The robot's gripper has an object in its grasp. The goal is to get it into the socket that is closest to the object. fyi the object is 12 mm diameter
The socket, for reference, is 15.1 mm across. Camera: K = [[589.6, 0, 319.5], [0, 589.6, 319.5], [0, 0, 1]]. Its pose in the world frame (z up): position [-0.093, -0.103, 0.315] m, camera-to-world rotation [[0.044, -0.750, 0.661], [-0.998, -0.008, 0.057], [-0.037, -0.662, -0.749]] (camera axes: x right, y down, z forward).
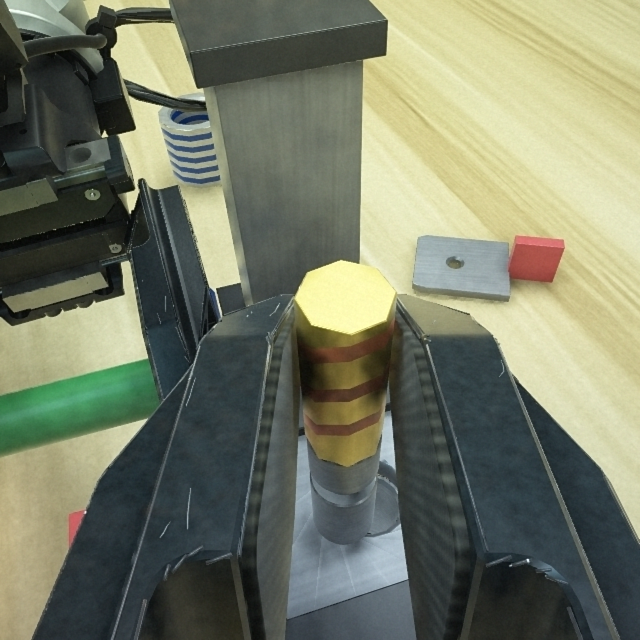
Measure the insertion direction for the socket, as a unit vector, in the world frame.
[0.00, 0.00, -1.00]
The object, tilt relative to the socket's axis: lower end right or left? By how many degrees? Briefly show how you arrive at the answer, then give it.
Lower end at (343, 520)
50 mm back along its center line: (344, 374)
If it were straight, that would be at (340, 372)
The difference has a component of 4.4 px right
At about 7.23 px/mm, that's 4.4 / 7.23 = 0.6 mm
Its upper end leans asin(0.6 / 50) = 1° that way, so its lower end points left
=> left, 1°
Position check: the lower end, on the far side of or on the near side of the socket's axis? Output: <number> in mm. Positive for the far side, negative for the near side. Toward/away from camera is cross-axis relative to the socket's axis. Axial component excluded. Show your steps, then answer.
Lower end at (343, 520), socket at (367, 496)
Gap along the axis ≈ 1.7 mm
Pushed straight in, it lands at (343, 523)
Its miss has a component of 28.1 px to the near side
Scale that way ≈ 4.64 px/mm
Offset = 28.1 / 4.64 = 6.1 mm
=> -6.1
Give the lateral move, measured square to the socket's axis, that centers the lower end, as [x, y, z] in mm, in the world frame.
[6.0, -5.0, 0.0]
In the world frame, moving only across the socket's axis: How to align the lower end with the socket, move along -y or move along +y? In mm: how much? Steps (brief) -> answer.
Move right ≈ 4.9 mm, along [-0.01, -1.00, 0.00]
Move to the far side ≈ 6.1 mm, along [1.00, -0.01, 0.00]
y: 4.9 × -1.0 + 6.1 × -0.01 = -5.0 mm
=> -y, 5.0 mm
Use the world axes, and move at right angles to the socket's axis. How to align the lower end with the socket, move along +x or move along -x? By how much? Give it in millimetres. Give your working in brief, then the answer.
Move right ≈ 4.9 mm, along [-0.01, -1.00, 0.00]
Move to the far side ≈ 6.1 mm, along [1.00, -0.01, 0.00]
x: 4.9 × -0.01 + 6.1 × 1.0 = 6.1 mm
=> +x, 6.1 mm
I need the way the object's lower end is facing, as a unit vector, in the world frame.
[0.00, 0.01, -1.00]
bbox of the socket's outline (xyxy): [328, 461, 406, 534]
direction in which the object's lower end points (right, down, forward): [0.03, 0.66, 0.75]
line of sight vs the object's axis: 22°
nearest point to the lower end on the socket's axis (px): (367, 492)
